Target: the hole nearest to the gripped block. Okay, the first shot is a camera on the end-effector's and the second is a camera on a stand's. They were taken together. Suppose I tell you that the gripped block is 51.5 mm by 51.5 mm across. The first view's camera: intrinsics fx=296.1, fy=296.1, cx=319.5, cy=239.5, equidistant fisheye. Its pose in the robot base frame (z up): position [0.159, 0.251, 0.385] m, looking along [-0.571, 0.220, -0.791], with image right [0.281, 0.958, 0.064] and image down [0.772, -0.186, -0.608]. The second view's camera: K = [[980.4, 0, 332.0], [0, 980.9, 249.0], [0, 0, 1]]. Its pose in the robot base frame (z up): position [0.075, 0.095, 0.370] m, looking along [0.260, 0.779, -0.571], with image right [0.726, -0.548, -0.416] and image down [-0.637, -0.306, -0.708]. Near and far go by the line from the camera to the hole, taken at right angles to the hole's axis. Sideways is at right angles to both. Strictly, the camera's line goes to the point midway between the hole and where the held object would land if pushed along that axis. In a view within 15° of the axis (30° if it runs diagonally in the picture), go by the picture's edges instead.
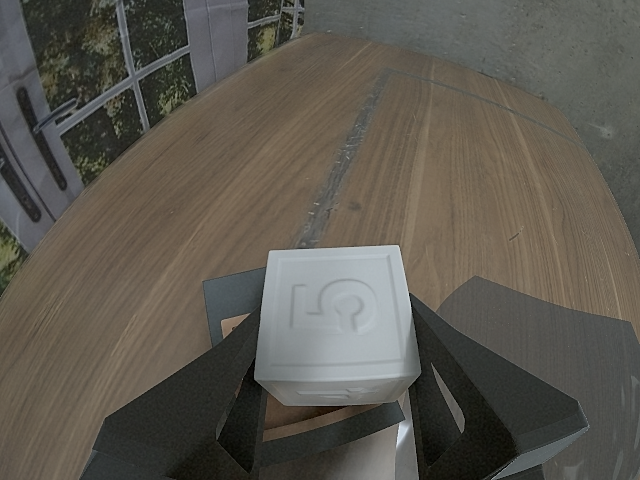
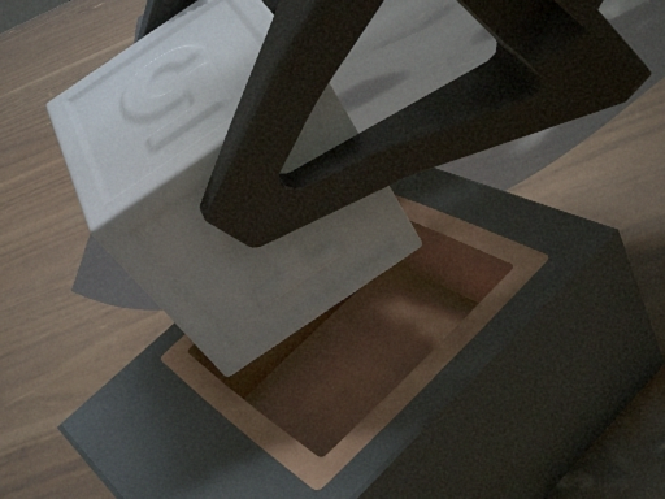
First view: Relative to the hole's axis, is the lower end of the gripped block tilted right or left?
right

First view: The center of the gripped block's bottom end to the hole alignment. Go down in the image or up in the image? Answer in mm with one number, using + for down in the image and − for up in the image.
2.9

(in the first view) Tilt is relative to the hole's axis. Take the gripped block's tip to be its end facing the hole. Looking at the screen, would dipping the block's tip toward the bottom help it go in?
No

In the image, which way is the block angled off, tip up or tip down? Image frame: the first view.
Tip down

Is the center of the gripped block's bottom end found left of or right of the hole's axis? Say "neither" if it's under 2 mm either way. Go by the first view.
right

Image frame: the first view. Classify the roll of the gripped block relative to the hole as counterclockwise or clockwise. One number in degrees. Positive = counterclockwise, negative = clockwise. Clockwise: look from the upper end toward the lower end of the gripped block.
-18

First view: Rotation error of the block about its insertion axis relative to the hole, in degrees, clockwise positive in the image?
+18
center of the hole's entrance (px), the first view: [297, 364]
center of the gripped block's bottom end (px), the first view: [338, 354]
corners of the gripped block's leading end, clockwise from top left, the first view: [288, 310], [385, 306], [395, 402], [283, 405]
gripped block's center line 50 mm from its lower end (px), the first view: [335, 307]
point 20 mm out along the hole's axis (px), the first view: [297, 353]
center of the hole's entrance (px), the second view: [340, 311]
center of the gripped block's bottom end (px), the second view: [286, 247]
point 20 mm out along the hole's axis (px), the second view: [301, 247]
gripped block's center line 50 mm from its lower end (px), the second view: [173, 93]
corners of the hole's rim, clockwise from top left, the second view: [184, 351], [354, 197], [518, 265], [321, 461]
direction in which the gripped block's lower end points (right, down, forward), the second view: [0.42, 0.61, 0.68]
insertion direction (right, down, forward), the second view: [0.42, 0.71, 0.57]
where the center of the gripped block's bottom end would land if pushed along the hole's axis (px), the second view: [303, 274]
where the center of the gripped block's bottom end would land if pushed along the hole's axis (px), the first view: [336, 359]
